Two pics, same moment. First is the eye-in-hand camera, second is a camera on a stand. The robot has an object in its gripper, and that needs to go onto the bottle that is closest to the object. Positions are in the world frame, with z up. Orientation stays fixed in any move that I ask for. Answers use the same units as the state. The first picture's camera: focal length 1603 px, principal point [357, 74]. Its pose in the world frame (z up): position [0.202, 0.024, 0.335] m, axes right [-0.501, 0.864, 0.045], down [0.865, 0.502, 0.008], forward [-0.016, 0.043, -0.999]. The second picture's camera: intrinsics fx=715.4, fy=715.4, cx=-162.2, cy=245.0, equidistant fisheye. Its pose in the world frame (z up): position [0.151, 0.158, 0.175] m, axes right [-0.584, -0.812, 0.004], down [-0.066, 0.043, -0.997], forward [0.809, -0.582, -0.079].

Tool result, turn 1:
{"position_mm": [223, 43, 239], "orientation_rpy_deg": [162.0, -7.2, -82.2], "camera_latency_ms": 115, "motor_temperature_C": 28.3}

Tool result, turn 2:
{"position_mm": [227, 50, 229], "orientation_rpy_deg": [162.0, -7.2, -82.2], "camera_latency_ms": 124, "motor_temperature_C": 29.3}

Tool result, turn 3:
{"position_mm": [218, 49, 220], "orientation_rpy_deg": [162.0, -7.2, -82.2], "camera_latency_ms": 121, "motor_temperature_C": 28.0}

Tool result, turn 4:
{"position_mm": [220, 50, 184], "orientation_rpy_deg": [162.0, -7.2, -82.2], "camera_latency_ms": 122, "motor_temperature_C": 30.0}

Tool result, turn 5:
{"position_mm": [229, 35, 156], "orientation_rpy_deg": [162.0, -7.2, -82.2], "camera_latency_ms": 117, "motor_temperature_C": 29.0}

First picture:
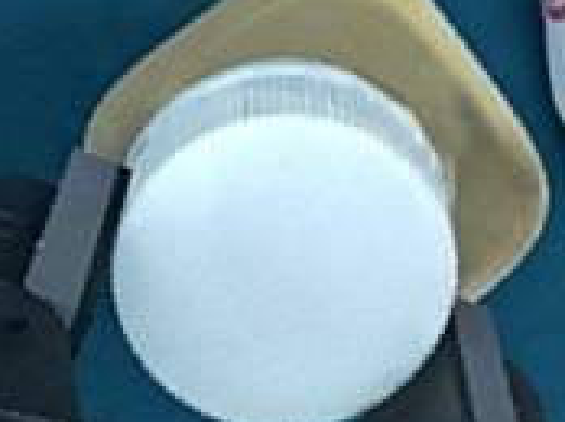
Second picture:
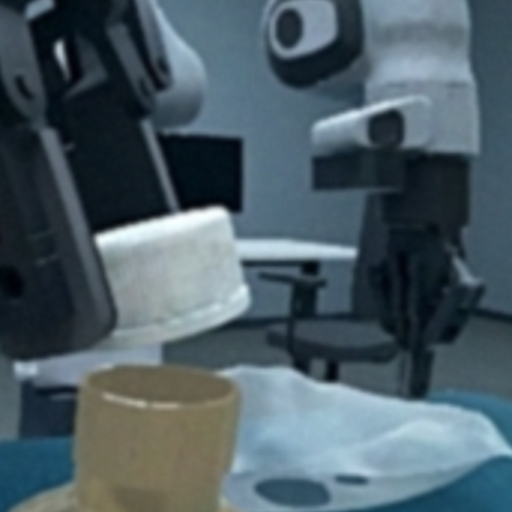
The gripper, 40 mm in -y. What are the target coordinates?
[229, -5, 156]
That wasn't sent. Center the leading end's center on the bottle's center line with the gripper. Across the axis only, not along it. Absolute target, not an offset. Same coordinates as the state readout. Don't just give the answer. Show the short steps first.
Now at [229, 35, 156]
Move by [-4, 4, 0]
x: 229 - 4 = 225
y: 35 + 4 = 39
z: 156 + 0 = 156
Answer: [225, 39, 156]
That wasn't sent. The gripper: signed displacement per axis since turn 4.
[9, -15, -28]
